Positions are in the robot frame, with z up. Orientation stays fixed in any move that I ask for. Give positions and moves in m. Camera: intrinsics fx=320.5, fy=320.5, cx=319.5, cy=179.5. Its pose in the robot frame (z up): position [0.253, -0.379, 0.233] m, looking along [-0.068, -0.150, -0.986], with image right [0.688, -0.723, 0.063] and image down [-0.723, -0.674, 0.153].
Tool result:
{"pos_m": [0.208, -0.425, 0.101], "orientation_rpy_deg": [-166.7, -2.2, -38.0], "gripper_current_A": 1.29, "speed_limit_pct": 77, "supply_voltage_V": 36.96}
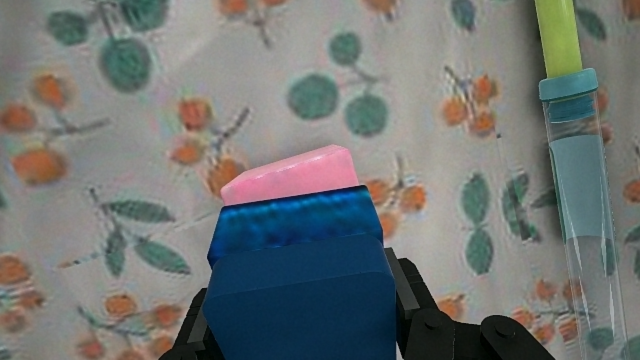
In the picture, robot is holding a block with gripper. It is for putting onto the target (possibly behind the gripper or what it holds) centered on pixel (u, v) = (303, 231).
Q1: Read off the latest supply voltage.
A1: 36.96 V
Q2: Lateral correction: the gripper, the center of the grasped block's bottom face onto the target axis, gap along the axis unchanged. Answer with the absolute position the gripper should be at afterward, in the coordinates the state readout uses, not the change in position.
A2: [0.210, -0.422, 0.101]
